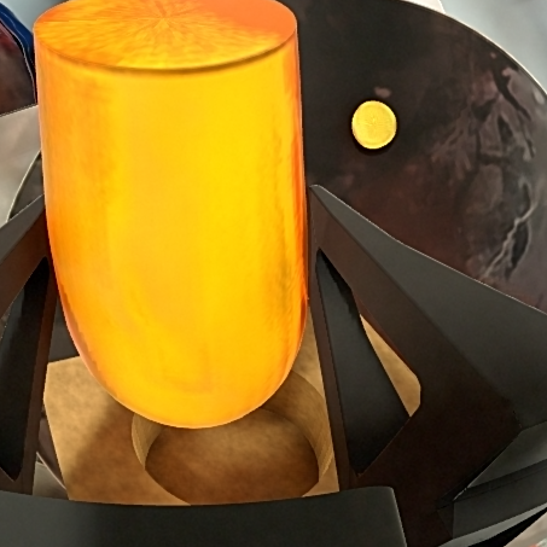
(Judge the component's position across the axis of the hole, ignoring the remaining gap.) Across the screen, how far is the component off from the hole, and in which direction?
11.8 mm to the left
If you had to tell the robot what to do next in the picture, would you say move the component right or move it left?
I'd say move it right.
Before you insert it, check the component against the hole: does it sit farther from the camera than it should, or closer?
Farther
